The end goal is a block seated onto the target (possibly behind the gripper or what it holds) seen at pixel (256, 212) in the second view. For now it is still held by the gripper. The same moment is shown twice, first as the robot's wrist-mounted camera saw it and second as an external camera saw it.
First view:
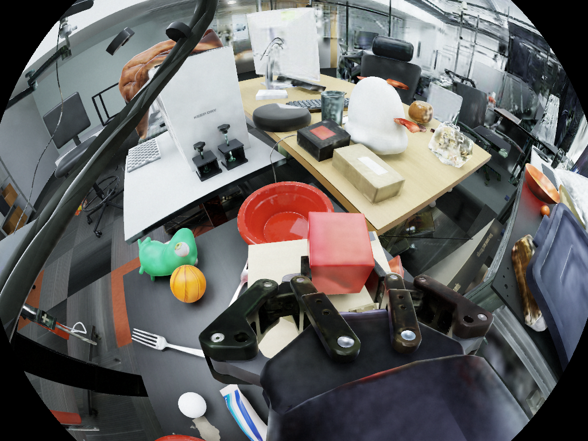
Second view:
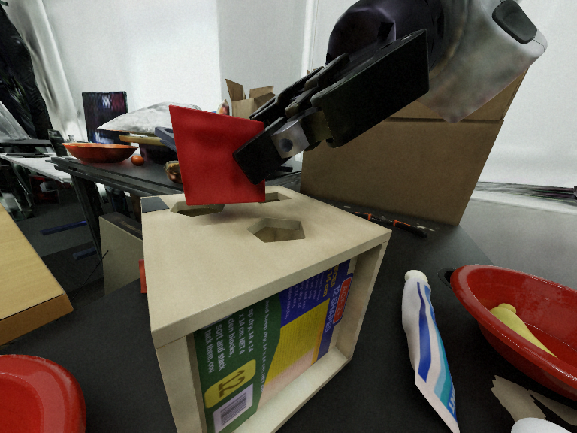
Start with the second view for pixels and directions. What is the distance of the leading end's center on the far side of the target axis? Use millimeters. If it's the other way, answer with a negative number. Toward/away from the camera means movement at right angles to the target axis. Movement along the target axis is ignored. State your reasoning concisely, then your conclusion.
The second view: leading end at [222, 194], target at [256, 212]
The first view: leading end at [332, 269], target at [326, 299]
Let g be the gap along the axis, d the offset away from the second view's camera, and s the offset to the right in the second view
s ≈ -23.6 mm
In the second view it looks 12.5 mm out along the axis: 0.93 g + 0.36 d + 0.03 s = 12.5
In the first view it looks -1.1 mm across the axis (right is positive): 1.0 d + 0.02 s = -1.1
Solving: g = 14.4 mm, d = -0.6 mm
So: -0.6

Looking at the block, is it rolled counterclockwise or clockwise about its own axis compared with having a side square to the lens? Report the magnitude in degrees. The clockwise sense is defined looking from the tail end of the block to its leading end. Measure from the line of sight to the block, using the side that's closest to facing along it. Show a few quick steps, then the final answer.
Across its leading end, its midline runs from [184, 194] to [254, 193]
Square to the camera, that would run from [184, 192] to [256, 194]
So it's rolled about 12° counterclockwise
So: Counterclockwise, 12°

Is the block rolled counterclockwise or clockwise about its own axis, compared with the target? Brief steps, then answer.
Across its leading end, its midline runs from [184, 194] to [254, 193]
Matched to the target, that would run from [184, 196] to [253, 192]
So it's rolled about 7° clockwise
So: Clockwise

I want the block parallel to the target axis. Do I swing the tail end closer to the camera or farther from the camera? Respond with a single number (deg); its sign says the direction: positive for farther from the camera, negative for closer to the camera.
0
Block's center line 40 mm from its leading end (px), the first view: [337, 246]
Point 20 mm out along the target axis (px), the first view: [328, 291]
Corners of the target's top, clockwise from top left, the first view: [248, 244], [375, 230], [417, 354], [250, 385]
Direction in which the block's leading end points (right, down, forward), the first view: [0.05, 0.62, 0.78]
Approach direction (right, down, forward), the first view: [0.04, 0.66, 0.75]
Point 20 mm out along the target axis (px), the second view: [256, 186]
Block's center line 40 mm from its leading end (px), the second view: [222, 132]
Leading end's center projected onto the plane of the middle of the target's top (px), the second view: [223, 213]
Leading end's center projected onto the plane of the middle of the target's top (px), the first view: [330, 276]
